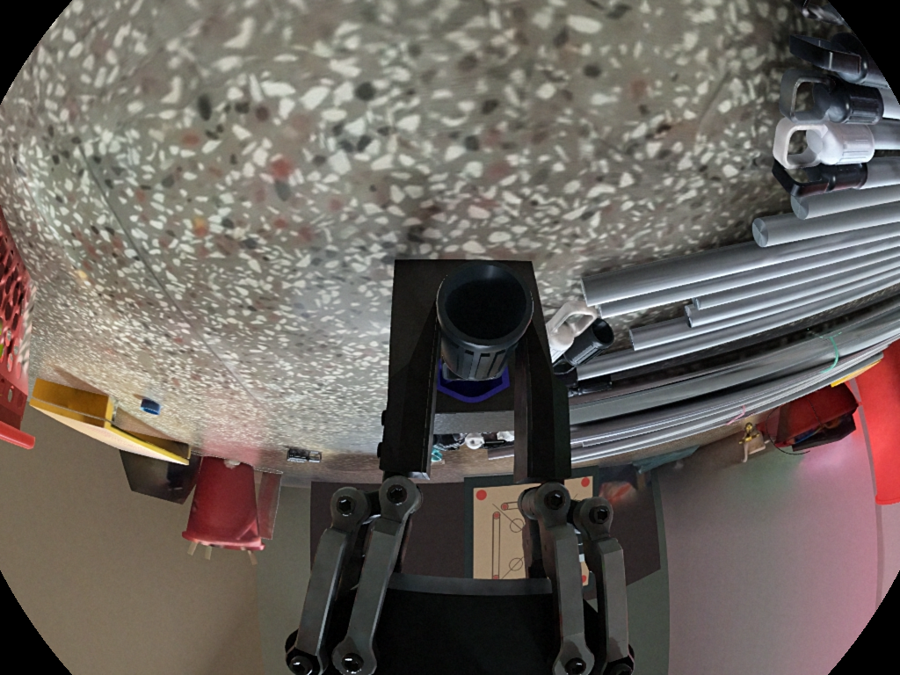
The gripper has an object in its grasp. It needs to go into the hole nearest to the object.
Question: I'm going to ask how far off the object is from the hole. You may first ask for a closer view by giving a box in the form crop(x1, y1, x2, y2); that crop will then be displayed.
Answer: crop(290, 220, 560, 490)
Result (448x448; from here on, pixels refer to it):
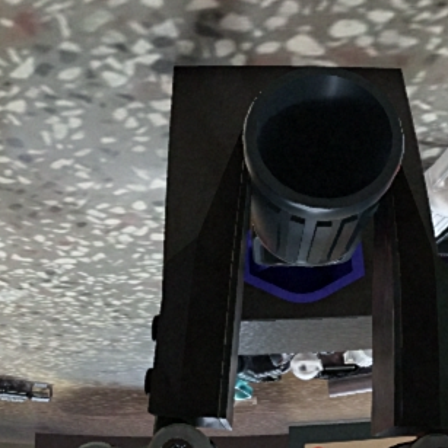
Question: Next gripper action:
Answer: Swing the object's rear end 10 deg to the far side, pivoting on its leading end. Then push it straight in.
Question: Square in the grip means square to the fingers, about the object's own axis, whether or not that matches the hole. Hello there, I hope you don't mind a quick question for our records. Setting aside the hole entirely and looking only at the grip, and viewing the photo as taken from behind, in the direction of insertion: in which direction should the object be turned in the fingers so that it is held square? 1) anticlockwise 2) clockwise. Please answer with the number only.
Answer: 2
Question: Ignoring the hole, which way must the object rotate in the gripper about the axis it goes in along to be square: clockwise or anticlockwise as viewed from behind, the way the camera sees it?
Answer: clockwise
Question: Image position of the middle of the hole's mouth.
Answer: x=300, y=256
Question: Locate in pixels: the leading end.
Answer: x=300, y=250
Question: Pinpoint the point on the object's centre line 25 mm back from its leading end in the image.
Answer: x=305, y=227
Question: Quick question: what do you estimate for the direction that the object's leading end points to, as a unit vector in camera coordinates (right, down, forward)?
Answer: [0.01, 0.33, 0.94]
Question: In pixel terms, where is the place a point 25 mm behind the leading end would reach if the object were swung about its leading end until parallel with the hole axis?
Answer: x=310, y=213
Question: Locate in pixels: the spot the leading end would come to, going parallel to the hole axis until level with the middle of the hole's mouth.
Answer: x=298, y=256
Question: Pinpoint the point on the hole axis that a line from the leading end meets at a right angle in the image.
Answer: x=302, y=249
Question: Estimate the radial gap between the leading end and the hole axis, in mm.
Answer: 0.7 mm
